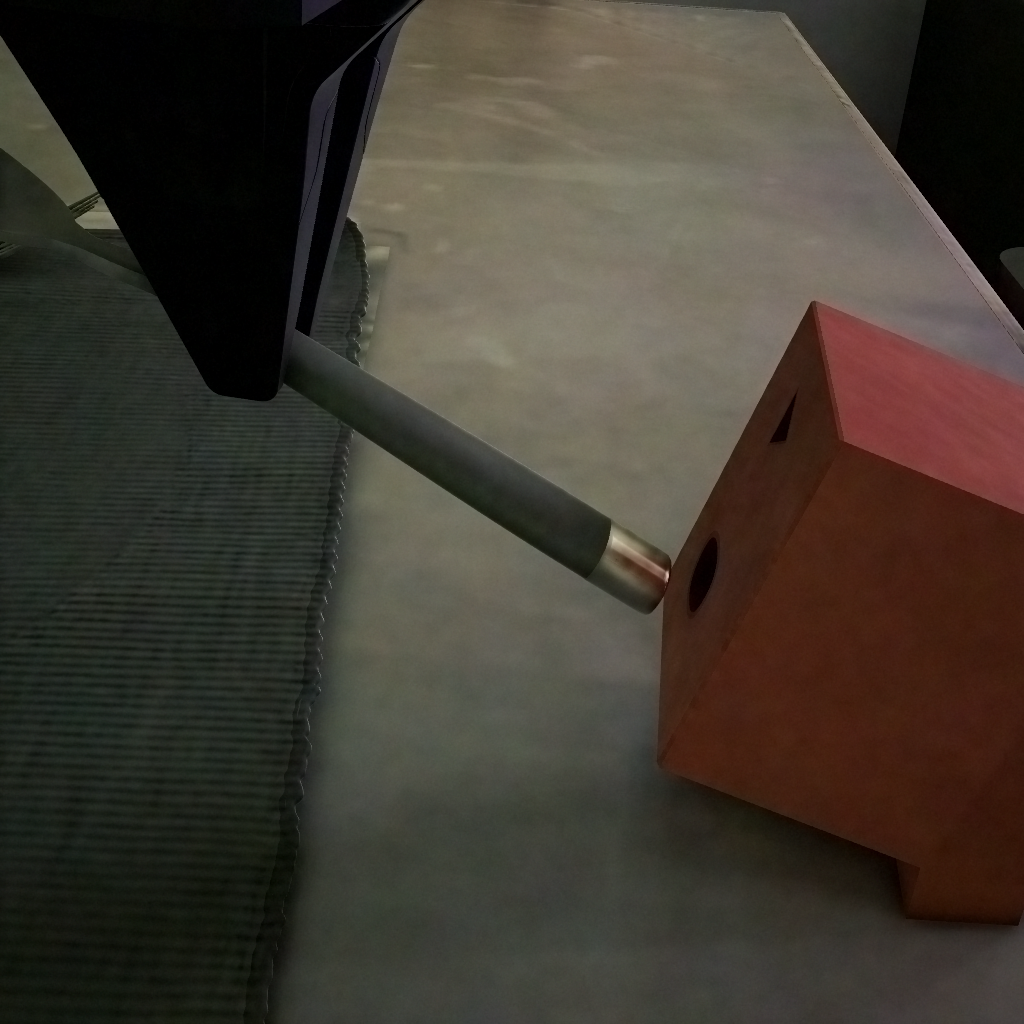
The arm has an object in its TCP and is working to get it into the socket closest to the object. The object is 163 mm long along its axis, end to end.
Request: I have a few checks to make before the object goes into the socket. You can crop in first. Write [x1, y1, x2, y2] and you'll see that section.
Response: [330, 360, 830, 860]
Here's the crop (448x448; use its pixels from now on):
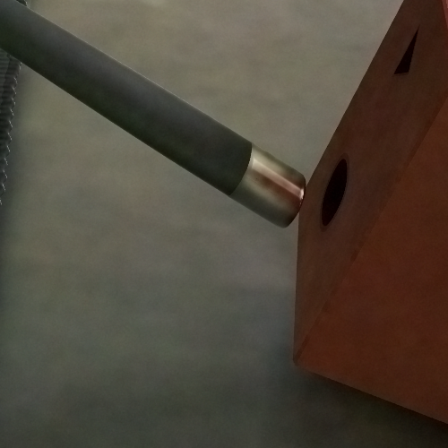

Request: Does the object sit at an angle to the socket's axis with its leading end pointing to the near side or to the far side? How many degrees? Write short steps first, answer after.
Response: If it were straight, the object would be seen about 79° from end-on
It's seen about 75° from end-on
Its back end leans 79 - 75 = 4° to the near side, so its leading end points to the far side
Answer: 4° to the far side

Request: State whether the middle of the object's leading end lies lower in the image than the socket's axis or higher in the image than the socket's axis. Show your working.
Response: Leading end at (294,202), socket at (334,192)
Gap along the axis ≈ 6.4 mm
Pushed straight in, it lands at (325,214)
Its miss has a component of 24.1 px toward the bottom of the picture
Scale that way ≈ 5.29 px/mm
Offset = 24.1 / 5.29 = 4.6 mm
Answer: Lower

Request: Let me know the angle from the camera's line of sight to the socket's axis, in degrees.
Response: 78

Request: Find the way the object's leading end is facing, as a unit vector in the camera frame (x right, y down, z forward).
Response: [0.86, 0.49, 0.14]

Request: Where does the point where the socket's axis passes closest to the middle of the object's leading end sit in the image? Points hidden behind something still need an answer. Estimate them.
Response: (303,180)

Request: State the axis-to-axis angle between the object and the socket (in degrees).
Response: 9
